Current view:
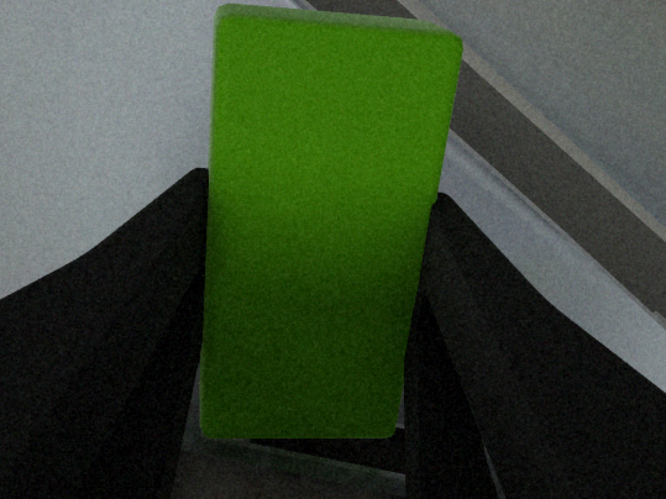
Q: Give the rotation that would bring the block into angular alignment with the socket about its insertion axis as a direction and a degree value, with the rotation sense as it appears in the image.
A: clockwise 22 deg
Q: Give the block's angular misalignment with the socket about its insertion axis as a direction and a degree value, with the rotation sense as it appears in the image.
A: anticlockwise 22 deg
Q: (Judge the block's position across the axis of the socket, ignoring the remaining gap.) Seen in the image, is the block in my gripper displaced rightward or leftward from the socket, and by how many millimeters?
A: Leftward, 6 mm
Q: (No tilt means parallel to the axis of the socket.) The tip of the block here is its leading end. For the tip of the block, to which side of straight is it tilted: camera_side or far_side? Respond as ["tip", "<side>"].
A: ["tip", "far_side"]
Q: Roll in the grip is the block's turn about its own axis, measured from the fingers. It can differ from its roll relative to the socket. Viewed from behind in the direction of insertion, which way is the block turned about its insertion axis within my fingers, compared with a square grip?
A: Anticlockwise
